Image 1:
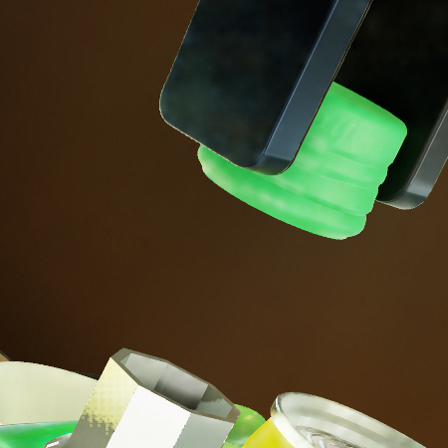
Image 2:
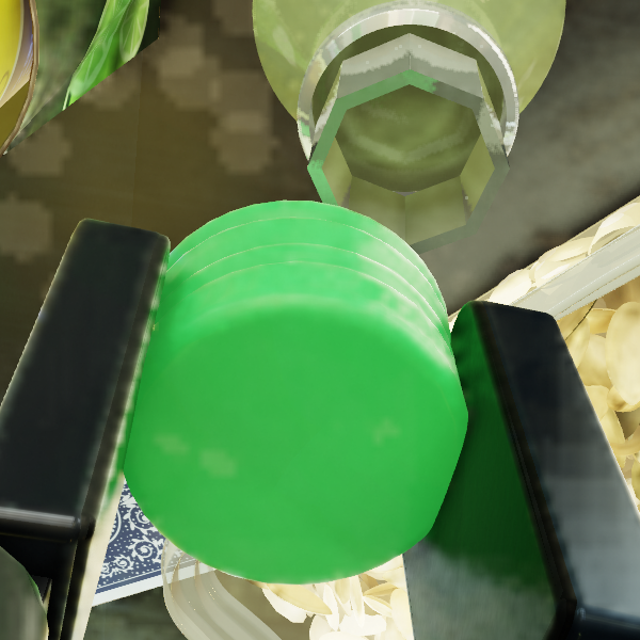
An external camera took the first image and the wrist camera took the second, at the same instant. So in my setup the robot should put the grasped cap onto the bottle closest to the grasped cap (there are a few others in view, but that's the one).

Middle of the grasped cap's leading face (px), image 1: [275, 202]
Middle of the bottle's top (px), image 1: [177, 385]
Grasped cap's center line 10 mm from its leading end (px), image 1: [305, 138]
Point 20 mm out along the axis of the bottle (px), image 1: [242, 260]
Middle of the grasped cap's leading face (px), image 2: [292, 333]
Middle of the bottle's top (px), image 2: [407, 168]
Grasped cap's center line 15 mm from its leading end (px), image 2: [292, 432]
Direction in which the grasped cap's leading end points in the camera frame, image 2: [0.05, -0.49, 0.87]
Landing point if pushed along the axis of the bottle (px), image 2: [315, 207]
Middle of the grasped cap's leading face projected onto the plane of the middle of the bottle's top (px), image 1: [188, 370]

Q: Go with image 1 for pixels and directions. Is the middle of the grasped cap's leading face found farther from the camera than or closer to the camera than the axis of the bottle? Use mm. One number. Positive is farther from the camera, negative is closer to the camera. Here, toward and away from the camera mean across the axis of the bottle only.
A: 10.5

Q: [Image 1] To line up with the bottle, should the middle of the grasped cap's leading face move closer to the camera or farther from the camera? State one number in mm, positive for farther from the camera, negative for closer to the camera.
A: -10.5

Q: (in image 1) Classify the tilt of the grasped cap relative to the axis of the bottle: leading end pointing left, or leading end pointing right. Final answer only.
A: Right

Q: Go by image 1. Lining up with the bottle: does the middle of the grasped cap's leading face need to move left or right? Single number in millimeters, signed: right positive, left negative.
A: -0.3

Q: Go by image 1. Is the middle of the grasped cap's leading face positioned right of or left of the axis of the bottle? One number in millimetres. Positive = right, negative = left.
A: 0.3

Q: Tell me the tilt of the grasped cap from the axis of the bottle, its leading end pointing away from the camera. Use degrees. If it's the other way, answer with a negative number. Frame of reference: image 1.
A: 4.1

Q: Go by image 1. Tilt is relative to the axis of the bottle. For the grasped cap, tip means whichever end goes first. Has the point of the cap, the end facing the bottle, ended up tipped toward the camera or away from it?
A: Away from it
